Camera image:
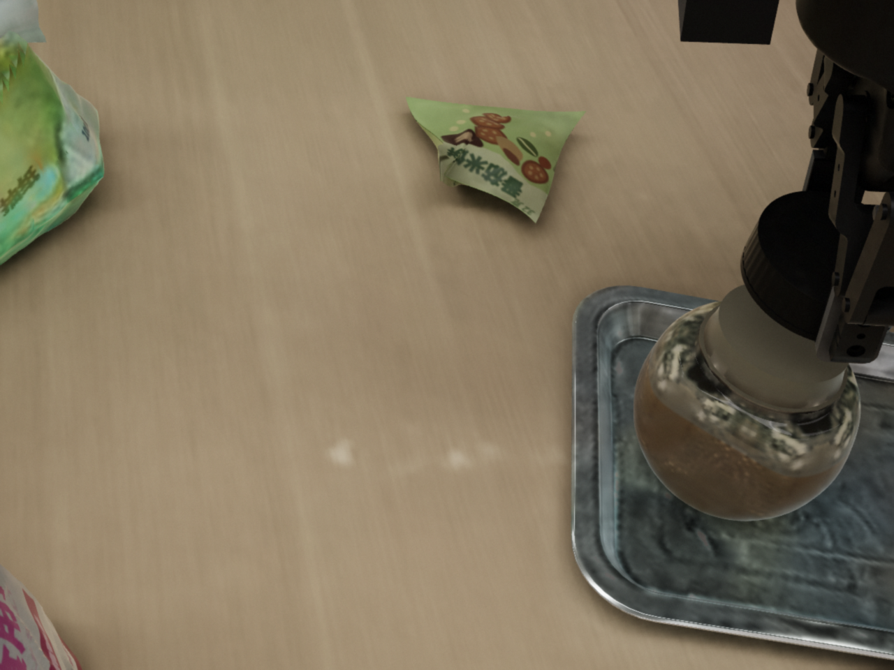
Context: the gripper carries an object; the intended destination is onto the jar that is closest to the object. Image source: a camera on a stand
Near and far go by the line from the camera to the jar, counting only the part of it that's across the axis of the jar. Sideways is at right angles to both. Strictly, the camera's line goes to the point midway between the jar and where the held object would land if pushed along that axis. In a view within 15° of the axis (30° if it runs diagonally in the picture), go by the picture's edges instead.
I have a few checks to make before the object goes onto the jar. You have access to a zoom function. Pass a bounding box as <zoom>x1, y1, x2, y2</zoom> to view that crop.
<zoom>584, 150, 894, 460</zoom>
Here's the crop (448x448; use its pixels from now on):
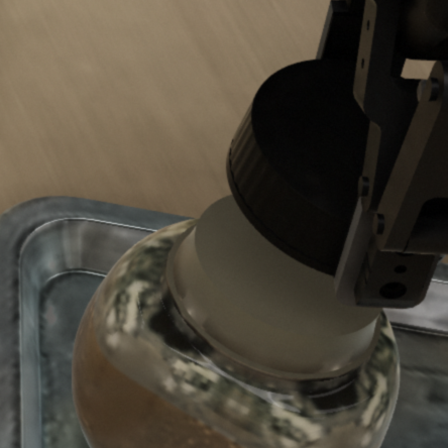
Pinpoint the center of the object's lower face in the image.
(340, 192)
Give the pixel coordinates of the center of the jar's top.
(290, 261)
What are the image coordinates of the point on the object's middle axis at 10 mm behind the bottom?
(354, 166)
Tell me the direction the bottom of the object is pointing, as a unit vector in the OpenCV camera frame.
[-0.16, 0.64, 0.75]
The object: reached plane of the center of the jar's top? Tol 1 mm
no
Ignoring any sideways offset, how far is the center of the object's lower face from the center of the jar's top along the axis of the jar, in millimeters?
26.1 mm
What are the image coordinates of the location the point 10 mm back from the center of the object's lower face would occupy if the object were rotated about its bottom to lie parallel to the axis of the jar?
(354, 165)
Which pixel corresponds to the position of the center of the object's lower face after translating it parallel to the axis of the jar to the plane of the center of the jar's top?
(304, 258)
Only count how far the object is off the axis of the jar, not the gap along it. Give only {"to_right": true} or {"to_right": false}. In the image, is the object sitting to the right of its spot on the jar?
{"to_right": true}
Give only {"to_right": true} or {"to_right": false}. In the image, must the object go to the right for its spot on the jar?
{"to_right": false}
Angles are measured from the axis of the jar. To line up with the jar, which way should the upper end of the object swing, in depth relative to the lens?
Away from the lens
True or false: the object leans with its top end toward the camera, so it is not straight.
True
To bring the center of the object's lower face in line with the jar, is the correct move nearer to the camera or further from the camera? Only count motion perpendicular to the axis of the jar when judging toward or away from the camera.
nearer
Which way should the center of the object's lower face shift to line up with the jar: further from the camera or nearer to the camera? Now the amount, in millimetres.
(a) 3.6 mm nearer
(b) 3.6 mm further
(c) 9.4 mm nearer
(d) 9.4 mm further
a
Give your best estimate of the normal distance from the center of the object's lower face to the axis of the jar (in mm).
4.6
